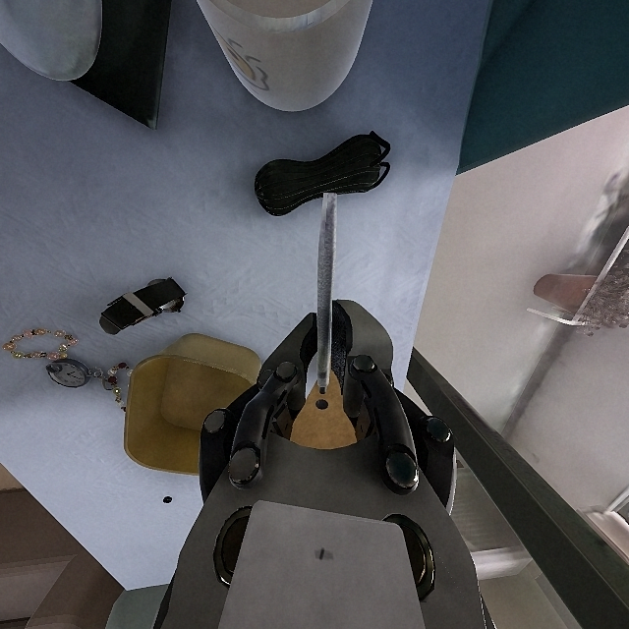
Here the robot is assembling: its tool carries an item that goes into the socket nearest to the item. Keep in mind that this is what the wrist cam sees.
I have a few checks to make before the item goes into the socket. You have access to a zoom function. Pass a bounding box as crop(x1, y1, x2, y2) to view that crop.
crop(270, 360, 370, 460)
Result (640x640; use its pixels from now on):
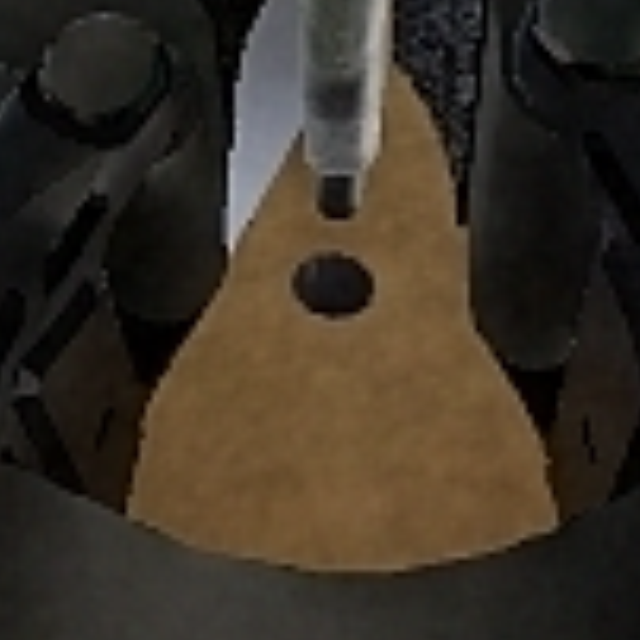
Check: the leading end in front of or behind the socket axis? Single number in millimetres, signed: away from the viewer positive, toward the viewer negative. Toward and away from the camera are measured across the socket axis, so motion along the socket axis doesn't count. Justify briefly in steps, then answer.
Leading end at [338, 201], socket at [333, 285]
Gap along the axis ≈ 10.7 mm
Pushed straight in, it lands at [333, 262]
Its miss has a component of 22.1 px away from the viewer
Scale that way ≈ 5.87 px/mm
Offset = 22.1 / 5.87 = 3.8 mm
Final answer: 3.8
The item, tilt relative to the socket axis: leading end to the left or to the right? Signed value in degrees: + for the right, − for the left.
1
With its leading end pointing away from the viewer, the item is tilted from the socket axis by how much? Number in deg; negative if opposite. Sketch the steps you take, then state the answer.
If it were straight, the item would be seen about 47° from end-on
It's seen about 38° from end-on
Its back end leans 47 - 38 = 9° toward the viewer, so its leading end points away from the viewer
Final answer: 9
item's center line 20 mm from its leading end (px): [341, 95]
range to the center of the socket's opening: 18.5 cm
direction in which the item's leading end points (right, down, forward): [0.00, 0.85, 0.52]
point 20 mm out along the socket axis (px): [342, 165]
